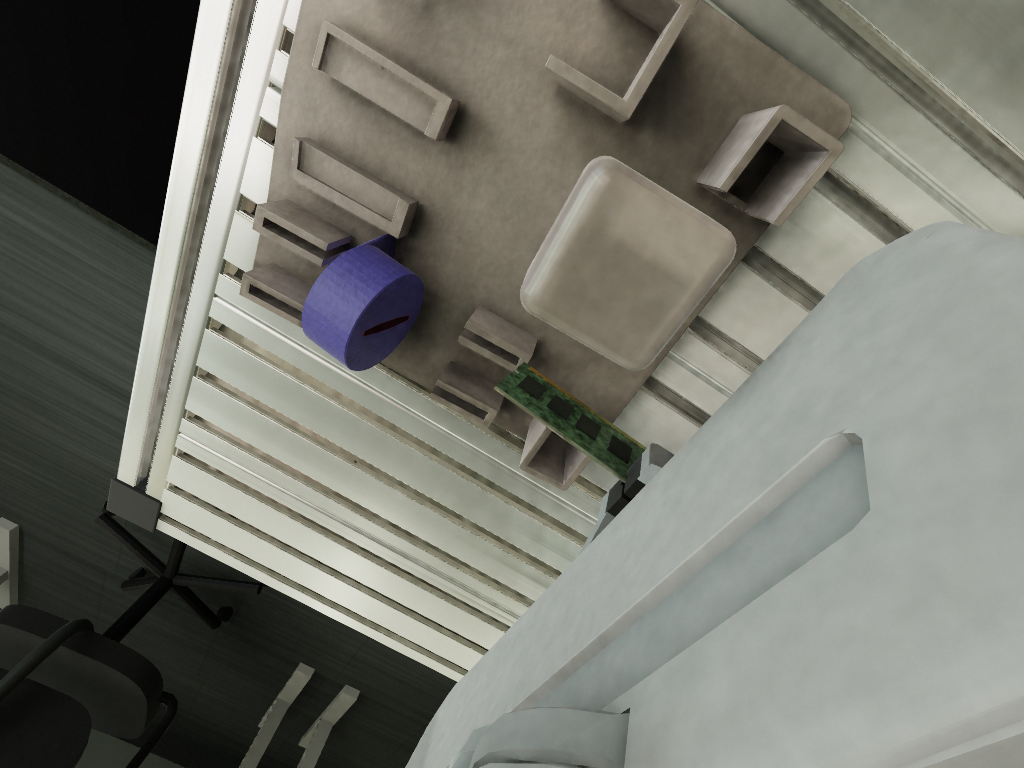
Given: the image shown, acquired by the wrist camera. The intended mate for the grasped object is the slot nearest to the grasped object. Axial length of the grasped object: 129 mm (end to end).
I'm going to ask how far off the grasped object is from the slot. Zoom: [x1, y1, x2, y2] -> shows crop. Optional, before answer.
[250, 140, 640, 530]
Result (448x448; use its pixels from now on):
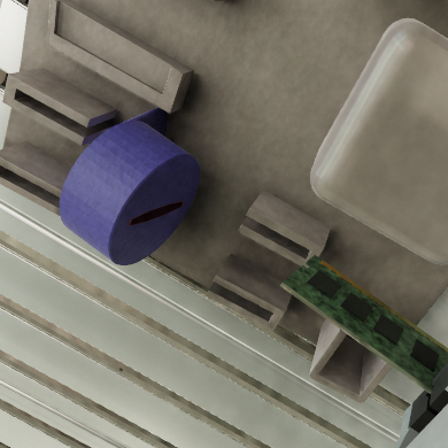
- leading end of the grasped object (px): (298, 268)
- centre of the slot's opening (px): (158, 212)
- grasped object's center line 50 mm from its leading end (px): (418, 354)
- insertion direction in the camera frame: [-0.81, -0.57, 0.12]
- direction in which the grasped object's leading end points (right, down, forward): [-0.81, -0.58, 0.11]
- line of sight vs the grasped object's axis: 82.6°
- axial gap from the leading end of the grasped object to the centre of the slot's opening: 61.8 mm
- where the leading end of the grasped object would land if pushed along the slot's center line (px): (160, 171)
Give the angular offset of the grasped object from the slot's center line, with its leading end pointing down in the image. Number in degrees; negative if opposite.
-0.1
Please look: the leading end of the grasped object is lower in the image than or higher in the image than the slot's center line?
higher
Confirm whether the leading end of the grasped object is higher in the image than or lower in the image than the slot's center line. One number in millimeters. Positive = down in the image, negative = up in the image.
-13.2
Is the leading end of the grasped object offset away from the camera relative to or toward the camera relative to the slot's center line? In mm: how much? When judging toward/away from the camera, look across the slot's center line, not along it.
toward, 19.8 mm
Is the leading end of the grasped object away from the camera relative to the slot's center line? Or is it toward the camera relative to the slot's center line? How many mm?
toward, 19.8 mm
